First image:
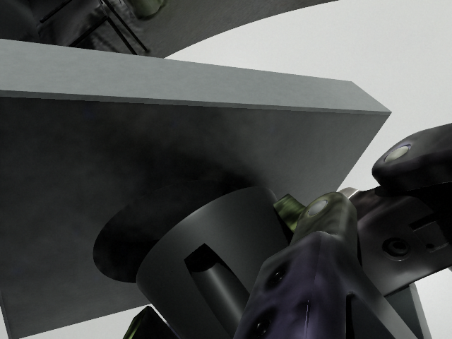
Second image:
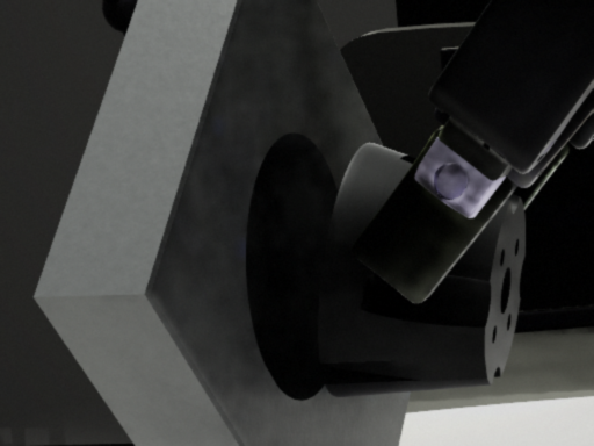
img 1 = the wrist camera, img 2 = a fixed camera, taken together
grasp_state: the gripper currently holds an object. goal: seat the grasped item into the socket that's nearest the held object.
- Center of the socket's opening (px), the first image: [177, 237]
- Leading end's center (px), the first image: [211, 242]
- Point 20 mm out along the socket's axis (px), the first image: [193, 280]
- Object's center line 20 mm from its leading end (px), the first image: [240, 286]
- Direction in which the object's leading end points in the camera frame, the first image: [-0.55, -0.68, 0.49]
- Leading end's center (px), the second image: [354, 269]
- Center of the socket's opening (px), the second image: [300, 266]
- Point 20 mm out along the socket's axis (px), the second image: [377, 263]
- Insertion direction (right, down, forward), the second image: [-0.92, 0.04, 0.38]
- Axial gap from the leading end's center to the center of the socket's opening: 9.6 mm
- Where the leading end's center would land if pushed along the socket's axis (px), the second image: [318, 270]
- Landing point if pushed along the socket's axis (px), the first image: [203, 224]
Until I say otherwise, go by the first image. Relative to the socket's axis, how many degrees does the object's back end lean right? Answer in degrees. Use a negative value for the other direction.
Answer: 9
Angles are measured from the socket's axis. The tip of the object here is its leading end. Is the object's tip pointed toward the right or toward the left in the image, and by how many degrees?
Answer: Toward the left, 9°
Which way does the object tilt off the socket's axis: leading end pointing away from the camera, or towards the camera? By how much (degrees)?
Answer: Towards, 8 degrees
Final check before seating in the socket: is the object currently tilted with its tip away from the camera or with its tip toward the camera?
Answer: It is tilted with its tip 8° toward the camera.
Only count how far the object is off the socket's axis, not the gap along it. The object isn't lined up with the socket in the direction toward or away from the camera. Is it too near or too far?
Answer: Too near
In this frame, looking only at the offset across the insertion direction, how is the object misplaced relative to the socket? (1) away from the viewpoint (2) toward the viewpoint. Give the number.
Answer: 2
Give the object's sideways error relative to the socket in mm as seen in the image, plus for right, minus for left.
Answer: +11.7 mm
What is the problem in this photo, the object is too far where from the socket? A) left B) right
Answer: B
